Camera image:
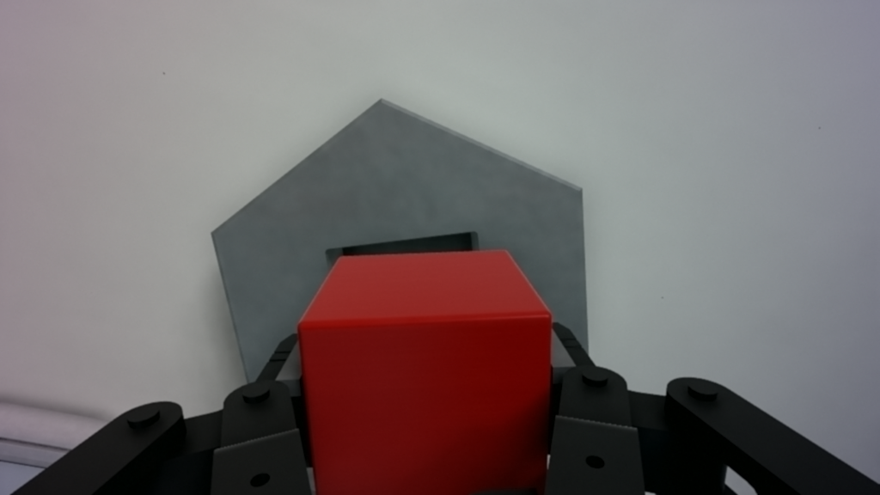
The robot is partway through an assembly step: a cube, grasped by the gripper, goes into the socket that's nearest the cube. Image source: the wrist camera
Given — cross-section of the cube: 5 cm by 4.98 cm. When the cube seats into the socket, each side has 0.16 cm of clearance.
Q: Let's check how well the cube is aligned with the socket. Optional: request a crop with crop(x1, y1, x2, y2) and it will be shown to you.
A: crop(300, 100, 690, 490)
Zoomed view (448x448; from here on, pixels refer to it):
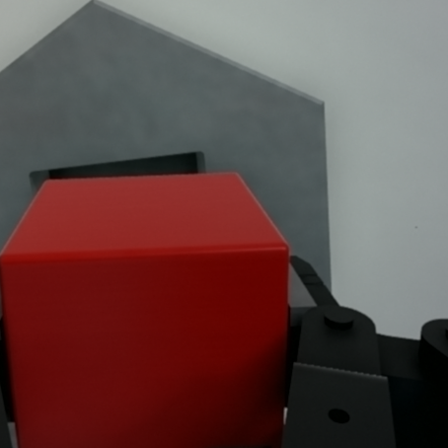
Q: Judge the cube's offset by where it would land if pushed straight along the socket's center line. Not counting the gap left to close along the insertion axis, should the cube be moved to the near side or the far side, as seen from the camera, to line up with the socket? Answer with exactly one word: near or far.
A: far
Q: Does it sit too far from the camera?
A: No.
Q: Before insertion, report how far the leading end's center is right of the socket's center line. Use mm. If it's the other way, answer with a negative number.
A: 5.2
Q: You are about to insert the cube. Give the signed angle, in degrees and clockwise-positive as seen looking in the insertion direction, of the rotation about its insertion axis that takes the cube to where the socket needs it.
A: -4.9°
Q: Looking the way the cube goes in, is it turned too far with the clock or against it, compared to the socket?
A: With it
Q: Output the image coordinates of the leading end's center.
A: (145, 264)
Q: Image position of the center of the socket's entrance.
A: (127, 243)
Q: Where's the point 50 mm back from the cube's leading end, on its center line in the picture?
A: (149, 380)
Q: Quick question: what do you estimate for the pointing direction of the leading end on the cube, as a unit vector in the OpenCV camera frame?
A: [-0.04, -0.25, 0.97]
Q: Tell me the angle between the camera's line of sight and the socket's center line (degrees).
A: 22.0 degrees
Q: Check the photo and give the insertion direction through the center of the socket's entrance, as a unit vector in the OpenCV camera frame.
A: [-0.04, -0.25, 0.97]
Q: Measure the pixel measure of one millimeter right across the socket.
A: 3.2
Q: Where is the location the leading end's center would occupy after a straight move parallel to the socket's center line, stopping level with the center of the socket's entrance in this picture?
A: (144, 232)
